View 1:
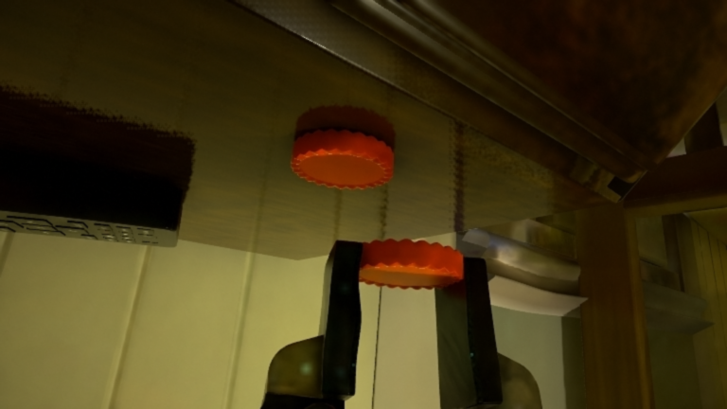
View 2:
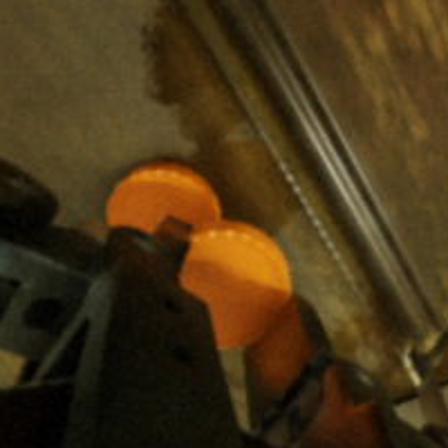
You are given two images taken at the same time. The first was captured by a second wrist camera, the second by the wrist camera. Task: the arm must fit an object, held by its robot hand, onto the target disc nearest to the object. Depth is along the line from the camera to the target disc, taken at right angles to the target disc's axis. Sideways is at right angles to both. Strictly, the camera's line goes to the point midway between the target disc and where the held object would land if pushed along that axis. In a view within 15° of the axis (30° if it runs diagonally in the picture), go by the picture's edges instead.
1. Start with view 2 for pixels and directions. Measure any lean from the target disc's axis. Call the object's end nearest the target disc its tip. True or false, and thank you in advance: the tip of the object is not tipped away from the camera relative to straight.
False
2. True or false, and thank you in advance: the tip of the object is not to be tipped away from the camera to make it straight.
True
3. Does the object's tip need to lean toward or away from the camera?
It needs to lean toward the camera.
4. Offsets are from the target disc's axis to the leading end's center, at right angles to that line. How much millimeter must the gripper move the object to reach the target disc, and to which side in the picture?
20.7 mm to the left
